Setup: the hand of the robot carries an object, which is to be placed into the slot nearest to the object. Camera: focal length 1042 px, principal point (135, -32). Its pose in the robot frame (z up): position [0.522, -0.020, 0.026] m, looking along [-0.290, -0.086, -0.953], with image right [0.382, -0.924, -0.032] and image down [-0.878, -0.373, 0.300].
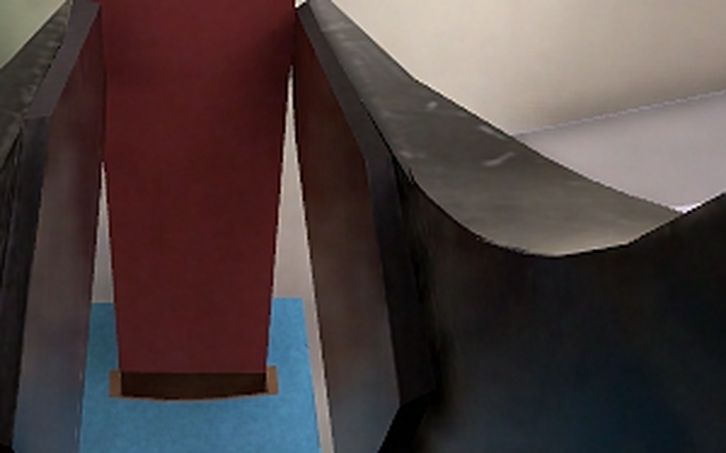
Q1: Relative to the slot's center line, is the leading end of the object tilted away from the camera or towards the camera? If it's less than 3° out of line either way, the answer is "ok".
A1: towards
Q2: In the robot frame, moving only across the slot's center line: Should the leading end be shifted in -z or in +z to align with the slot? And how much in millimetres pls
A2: -z, 1.8 mm
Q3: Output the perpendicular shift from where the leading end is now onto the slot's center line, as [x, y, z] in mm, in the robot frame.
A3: [0.8, 0.4, -1.8]
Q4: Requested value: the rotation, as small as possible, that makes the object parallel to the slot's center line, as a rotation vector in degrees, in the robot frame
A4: [3, -7, 1]
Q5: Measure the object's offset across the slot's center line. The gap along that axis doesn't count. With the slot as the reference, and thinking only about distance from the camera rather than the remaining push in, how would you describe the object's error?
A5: Closer to the camera than the target
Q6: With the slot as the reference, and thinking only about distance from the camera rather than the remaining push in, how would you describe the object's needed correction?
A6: Further from the camera
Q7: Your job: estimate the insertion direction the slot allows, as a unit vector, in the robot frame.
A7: [-0.81, -0.39, -0.43]
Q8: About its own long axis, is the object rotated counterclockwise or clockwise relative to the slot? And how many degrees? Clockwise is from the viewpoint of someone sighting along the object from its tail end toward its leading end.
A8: clockwise, 1°
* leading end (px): (192, 363)
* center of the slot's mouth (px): (193, 384)
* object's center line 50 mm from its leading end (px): (190, 179)
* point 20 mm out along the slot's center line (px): (190, 334)
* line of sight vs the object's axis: 33°
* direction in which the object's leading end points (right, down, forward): [0.04, 0.81, 0.59]
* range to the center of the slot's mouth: 22.2 cm
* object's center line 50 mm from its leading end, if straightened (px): (185, 211)
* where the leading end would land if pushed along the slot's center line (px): (193, 394)
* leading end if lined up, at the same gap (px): (191, 353)
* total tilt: 7°
